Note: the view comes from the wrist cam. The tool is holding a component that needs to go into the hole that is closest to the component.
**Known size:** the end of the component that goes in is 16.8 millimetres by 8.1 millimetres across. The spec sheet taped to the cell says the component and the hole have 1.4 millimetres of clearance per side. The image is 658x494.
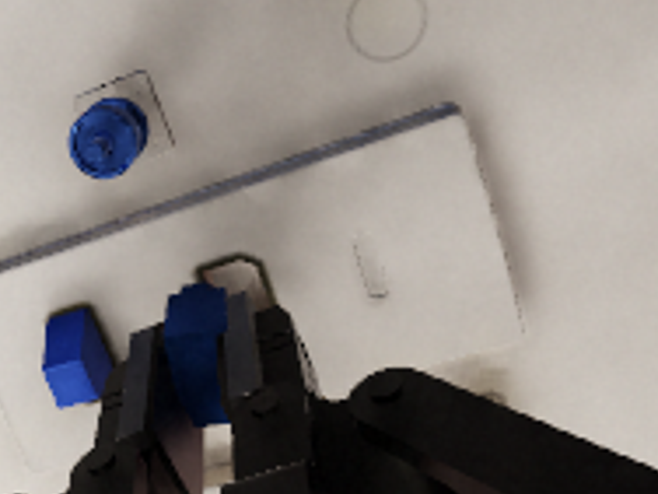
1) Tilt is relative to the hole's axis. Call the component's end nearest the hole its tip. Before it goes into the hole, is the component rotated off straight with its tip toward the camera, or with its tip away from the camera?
It's rotated with its tip toward the camera.

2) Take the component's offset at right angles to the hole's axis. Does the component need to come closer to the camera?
Yes.

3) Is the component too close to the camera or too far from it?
Too far

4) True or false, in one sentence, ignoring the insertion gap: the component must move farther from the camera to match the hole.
False, it must not move farther from the camera.

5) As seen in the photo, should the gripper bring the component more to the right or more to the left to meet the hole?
It should bring it more to the right.

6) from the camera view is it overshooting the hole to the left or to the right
to the left

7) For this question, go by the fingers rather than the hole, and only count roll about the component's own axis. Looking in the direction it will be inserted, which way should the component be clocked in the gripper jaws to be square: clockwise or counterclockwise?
Counterclockwise

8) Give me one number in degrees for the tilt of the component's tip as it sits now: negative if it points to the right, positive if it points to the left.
+5.1°

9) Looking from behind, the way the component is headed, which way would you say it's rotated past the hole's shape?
Clockwise.

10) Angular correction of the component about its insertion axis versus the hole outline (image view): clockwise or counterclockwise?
counterclockwise
